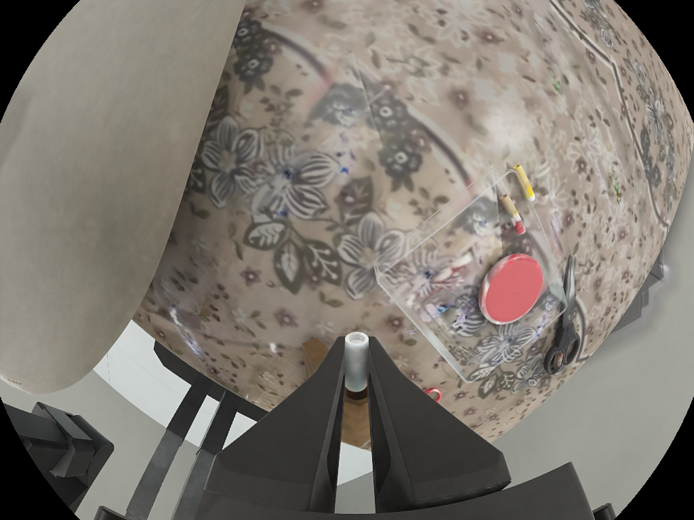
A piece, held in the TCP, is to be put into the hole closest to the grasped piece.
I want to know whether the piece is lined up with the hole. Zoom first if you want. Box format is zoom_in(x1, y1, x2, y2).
zoom_in(300, 320, 400, 420)
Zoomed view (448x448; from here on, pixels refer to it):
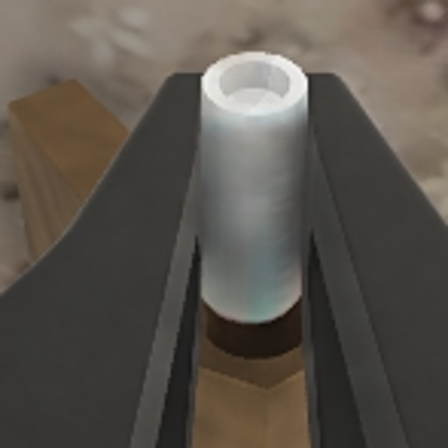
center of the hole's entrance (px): (256, 316)
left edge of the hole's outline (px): (198, 314)
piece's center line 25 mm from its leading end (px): (254, 110)
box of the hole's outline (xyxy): [199, 275, 313, 359]
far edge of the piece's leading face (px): (251, 254)
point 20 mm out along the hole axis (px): (258, 186)
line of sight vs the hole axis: 40°
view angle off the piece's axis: 42°
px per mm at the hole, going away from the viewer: 6.8
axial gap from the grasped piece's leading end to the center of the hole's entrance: 6.5 mm
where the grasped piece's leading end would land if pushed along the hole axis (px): (249, 329)

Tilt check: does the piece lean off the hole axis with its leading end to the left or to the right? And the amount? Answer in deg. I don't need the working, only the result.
0°

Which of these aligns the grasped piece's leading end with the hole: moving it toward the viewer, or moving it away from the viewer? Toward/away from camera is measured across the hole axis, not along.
away

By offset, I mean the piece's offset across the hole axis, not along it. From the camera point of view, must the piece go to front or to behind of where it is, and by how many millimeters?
To behind, 2.0 mm
